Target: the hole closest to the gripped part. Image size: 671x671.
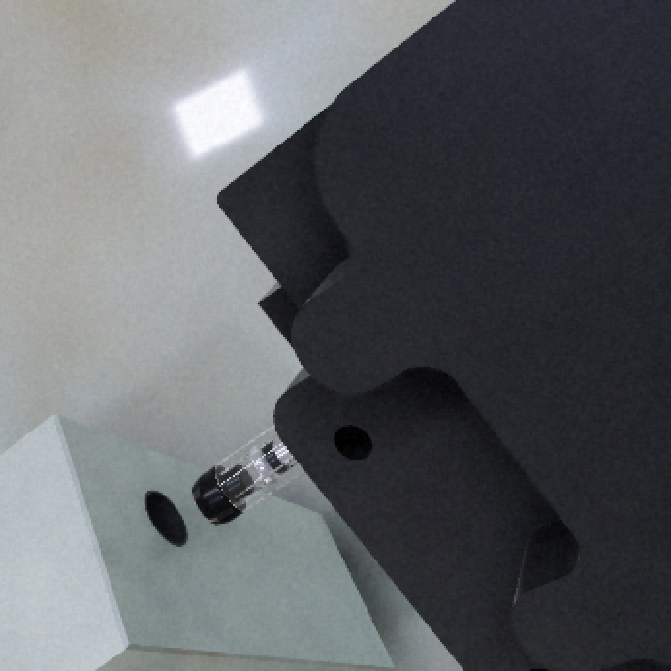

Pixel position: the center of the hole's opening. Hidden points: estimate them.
(166, 517)
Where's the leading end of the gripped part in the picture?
(205, 505)
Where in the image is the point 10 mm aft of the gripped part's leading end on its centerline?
(256, 470)
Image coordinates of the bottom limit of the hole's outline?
(182, 542)
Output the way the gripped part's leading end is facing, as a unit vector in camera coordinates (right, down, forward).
[-0.81, 0.57, 0.11]
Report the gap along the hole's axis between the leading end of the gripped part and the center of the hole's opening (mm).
7.3
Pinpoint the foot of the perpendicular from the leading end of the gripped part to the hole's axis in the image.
(201, 492)
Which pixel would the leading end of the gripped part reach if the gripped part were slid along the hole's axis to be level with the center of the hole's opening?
(169, 530)
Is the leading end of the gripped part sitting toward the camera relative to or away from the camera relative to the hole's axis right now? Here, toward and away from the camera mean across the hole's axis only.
toward
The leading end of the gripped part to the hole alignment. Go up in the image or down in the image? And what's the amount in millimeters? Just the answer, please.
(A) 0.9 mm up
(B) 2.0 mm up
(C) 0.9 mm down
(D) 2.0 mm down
B
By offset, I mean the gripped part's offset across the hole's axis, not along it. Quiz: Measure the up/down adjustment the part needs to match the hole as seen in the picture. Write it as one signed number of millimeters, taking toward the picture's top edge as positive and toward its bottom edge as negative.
+2.0 mm
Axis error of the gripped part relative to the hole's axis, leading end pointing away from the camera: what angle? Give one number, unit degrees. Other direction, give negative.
-2
